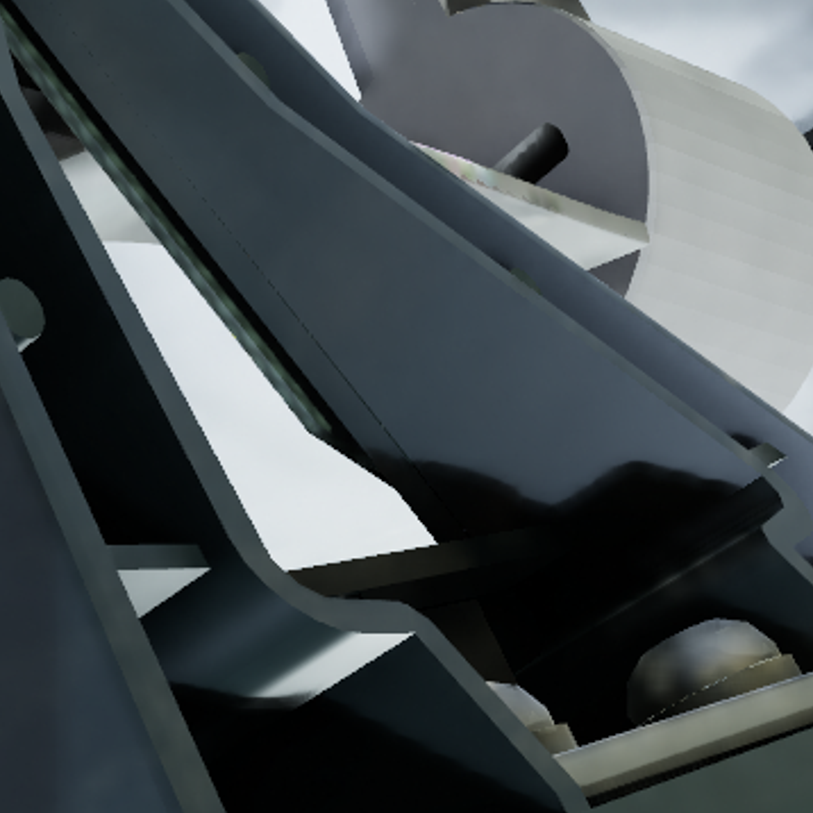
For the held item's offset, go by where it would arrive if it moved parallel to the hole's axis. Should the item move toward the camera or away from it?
away

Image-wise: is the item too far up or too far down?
Too far down

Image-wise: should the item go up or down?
Up

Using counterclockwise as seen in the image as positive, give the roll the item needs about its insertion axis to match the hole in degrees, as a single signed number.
16
